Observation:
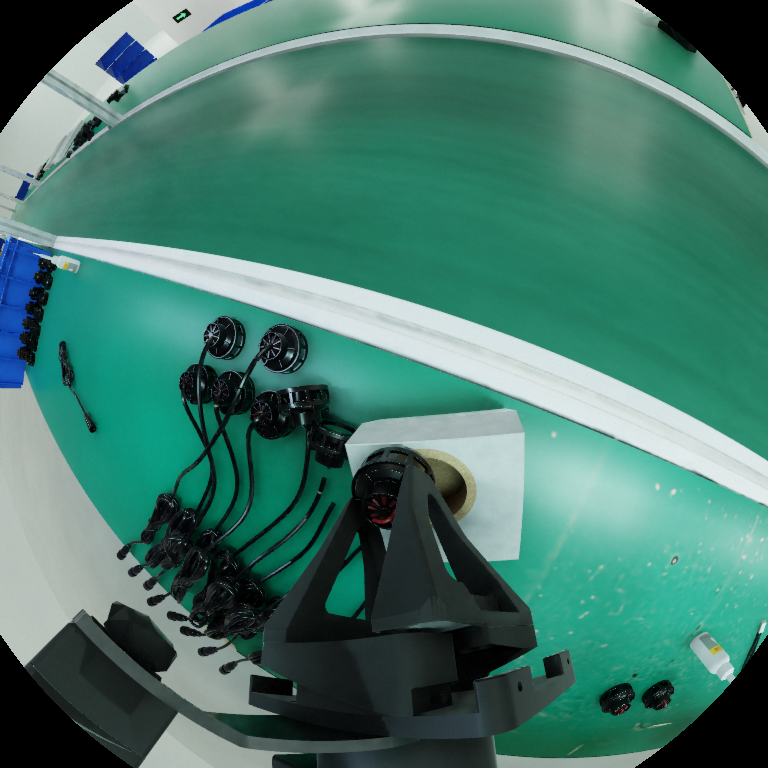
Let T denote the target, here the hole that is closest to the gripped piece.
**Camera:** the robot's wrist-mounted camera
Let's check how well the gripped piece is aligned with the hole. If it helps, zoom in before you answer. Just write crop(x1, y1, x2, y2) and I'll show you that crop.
crop(290, 330, 530, 570)
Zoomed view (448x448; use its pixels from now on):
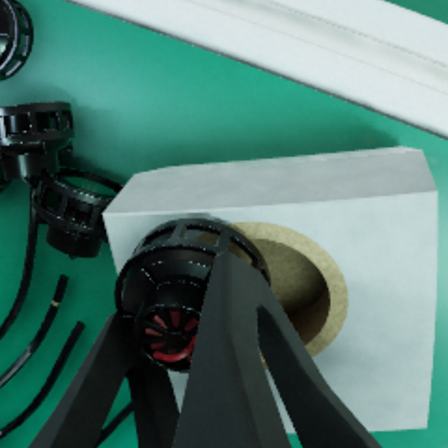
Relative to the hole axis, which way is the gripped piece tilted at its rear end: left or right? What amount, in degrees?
Right, 1 degree
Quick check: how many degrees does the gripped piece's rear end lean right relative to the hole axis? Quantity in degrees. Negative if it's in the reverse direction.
1
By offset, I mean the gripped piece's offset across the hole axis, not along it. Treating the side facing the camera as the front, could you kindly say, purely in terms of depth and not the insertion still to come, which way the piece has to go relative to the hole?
Toward the back
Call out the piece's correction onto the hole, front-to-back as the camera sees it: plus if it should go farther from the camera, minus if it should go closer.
+3.5 mm
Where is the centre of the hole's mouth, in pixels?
[256, 301]
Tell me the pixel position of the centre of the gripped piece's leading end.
[199, 279]
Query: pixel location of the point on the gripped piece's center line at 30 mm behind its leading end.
[172, 351]
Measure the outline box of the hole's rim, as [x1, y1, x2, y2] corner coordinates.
[184, 238, 329, 356]
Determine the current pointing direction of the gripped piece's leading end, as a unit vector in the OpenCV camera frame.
[0.24, -0.30, 0.92]
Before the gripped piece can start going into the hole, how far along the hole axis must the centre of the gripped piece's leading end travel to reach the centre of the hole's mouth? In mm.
2.6 mm
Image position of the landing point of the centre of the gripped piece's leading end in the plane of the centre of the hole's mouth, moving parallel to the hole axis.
[201, 274]
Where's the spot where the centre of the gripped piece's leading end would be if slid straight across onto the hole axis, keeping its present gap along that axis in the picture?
[255, 307]
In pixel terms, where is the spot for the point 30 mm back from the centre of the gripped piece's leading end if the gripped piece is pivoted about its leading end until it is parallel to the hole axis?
[170, 348]
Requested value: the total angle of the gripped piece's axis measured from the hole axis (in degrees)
1 degree
